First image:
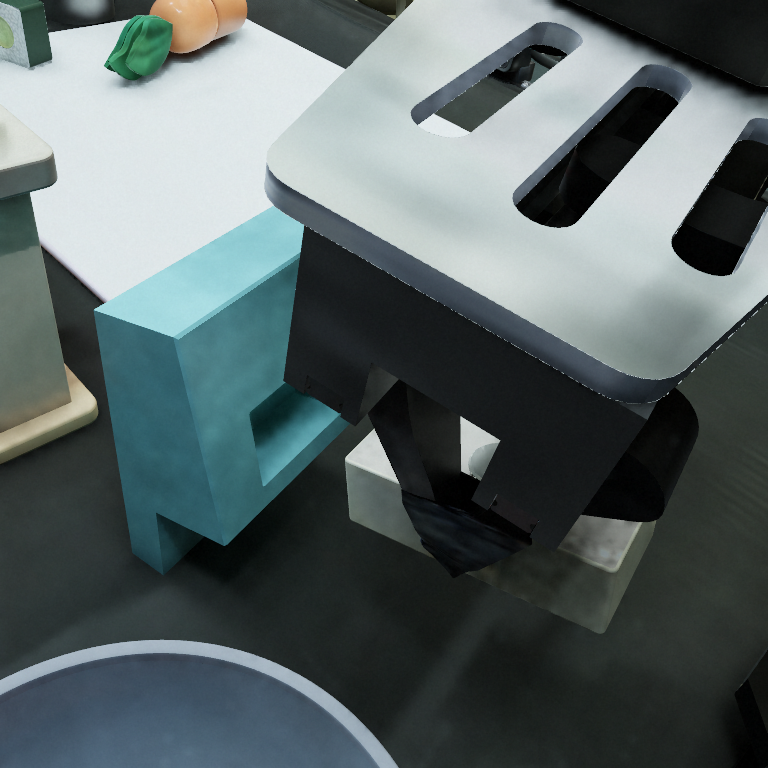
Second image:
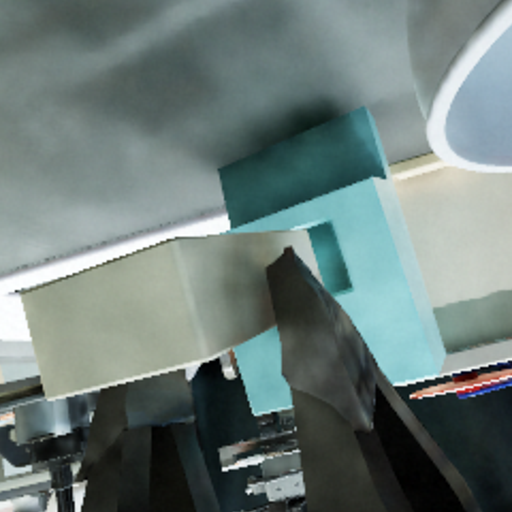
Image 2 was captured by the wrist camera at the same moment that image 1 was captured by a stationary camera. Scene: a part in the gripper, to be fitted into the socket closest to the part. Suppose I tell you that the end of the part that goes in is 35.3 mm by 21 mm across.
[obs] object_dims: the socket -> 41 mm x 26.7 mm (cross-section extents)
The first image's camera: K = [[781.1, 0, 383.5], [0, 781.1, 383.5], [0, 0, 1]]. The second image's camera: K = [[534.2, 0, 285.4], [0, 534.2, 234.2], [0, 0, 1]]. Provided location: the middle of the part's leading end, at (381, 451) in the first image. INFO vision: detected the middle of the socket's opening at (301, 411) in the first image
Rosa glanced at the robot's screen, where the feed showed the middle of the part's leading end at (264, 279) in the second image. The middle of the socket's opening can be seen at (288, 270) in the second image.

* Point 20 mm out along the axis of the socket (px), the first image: (358, 431)
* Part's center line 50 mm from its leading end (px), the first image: (557, 520)
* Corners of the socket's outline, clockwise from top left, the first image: (248, 413), (337, 338), (345, 409), (263, 487)
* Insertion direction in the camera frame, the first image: [-0.85, -0.27, 0.46]
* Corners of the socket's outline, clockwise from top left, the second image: (227, 251), (329, 215), (354, 291), (249, 321)
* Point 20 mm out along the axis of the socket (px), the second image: (265, 277)
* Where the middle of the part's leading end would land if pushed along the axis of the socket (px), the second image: (300, 268)
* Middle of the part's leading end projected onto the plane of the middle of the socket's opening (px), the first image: (291, 417)

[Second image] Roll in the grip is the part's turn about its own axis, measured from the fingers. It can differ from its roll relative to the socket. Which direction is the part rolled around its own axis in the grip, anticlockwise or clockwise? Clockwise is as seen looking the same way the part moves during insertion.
Clockwise

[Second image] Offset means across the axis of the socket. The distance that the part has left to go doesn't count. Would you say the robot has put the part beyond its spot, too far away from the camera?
No

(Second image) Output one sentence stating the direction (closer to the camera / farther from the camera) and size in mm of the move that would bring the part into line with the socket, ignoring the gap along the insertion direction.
Move it 4.5 mm farther from the camera.

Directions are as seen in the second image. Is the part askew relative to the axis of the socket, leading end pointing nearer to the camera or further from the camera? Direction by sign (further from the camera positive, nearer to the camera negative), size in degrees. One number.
1
